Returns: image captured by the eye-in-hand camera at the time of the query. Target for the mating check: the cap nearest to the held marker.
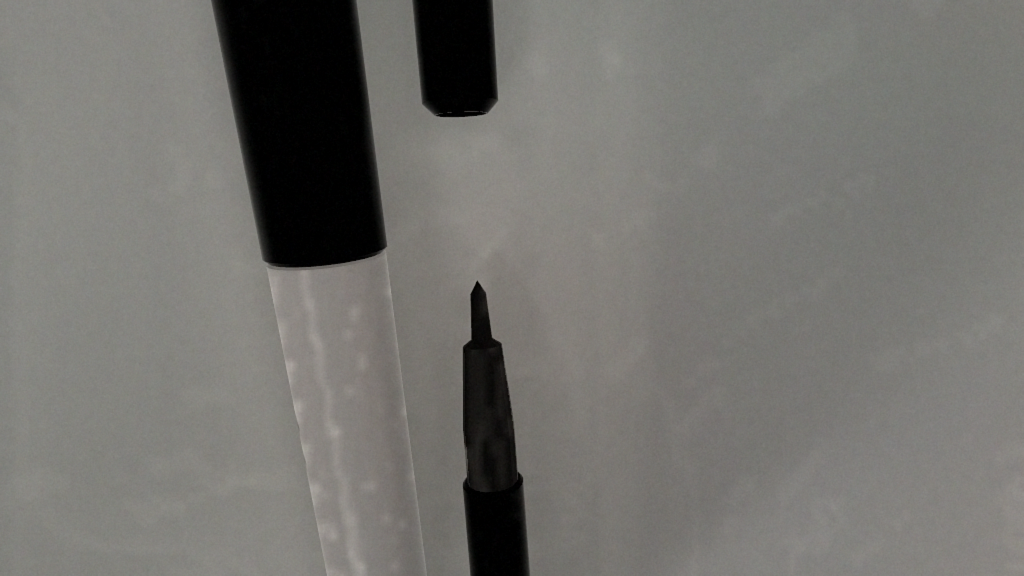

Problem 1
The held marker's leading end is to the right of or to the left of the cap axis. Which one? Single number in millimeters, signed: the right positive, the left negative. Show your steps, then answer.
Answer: Leading end at [477, 280], cap at [461, 114]
Gap along the axis ≈ 23.5 mm
Pushed straight in, it lands at [465, 115]
Its miss has a component of 4.3 px to the right
Scale that way ≈ 7.36 px/mm
Offset = 4.3 / 7.36 = 0.6 mm
Answer: 0.6
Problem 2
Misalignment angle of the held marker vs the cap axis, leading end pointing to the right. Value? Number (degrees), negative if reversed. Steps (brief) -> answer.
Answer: Leading end at [477, 280]
30 mm back along its center line: [492, 469]
If it were straight, that would be at [489, 452]
The difference has a component of 1.1 px to the right
At about 6.16 px/mm, that's 1.1 / 6.16 = 0.2 mm
Its back end leans asin(0.2 / 30) = 0° that way
Answer: 0
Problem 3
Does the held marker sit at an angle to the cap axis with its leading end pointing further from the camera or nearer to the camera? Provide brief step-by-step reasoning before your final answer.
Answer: Leading end at [477, 280]
30 mm back along its center line: [492, 469]
If it were straight, that would be at [489, 452]
The difference has a component of 19.8 px nearer to the camera
At about 3.79 px/mm, that's 19.8 / 3.79 = 5.2 mm
Its back end leans asin(5.2 / 30) = 10° that way, so its leading end points further from the camera
Answer: further
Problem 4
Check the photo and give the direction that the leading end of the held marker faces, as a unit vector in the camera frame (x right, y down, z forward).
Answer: [-0.07, -0.99, -0.09]
